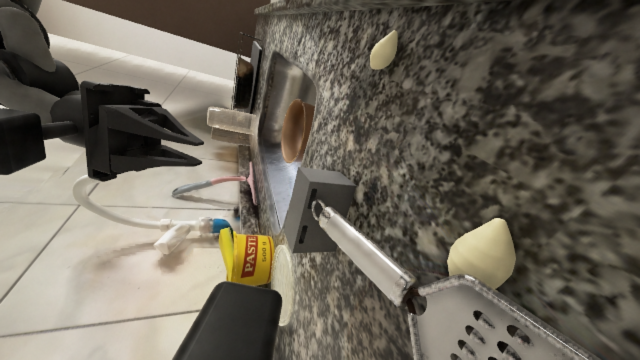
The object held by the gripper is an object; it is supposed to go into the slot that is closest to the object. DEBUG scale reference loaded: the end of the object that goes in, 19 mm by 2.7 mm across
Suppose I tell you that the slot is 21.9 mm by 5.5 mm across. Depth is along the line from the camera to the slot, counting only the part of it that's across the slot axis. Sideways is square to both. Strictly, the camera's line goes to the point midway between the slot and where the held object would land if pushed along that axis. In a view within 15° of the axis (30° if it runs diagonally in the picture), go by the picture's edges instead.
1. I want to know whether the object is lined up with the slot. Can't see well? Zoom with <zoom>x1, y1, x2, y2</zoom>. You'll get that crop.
<zoom>280, 160, 380, 260</zoom>
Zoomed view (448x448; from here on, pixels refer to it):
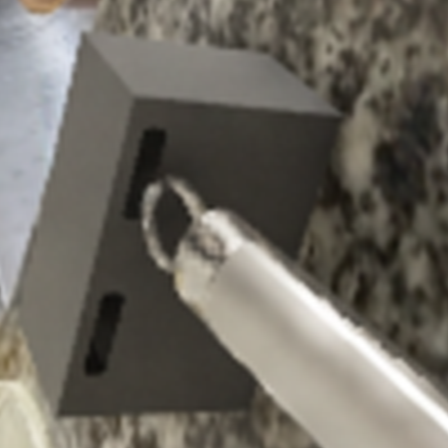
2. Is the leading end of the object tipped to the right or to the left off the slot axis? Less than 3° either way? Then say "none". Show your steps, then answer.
Leading end at (146, 198)
50 mm back along its center line: (280, 325)
If it were straight, that would be at (242, 337)
The difference has a component of 38.5 px to the right
At about 5.86 px/mm, that's 38.5 / 5.86 = 6.6 mm
Its back end leans asin(6.6 / 50) = 8° that way, so its leading end points to the left
Final answer: Left
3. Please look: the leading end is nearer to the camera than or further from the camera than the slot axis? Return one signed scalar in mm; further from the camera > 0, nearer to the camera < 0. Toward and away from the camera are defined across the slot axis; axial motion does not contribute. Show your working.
Leading end at (146, 198), slot at (144, 174)
Gap along the axis ≈ 0.2 mm
Pushed straight in, it lands at (146, 198)
Its miss has a component of 19.9 px further from the camera
Scale that way ≈ 3.91 px/mm
Offset = 19.9 / 3.91 = 5.1 mm
Final answer: 5.1
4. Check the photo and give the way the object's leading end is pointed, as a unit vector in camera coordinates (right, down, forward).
[-0.49, -0.35, 0.80]
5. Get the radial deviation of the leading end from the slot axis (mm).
5.7 mm
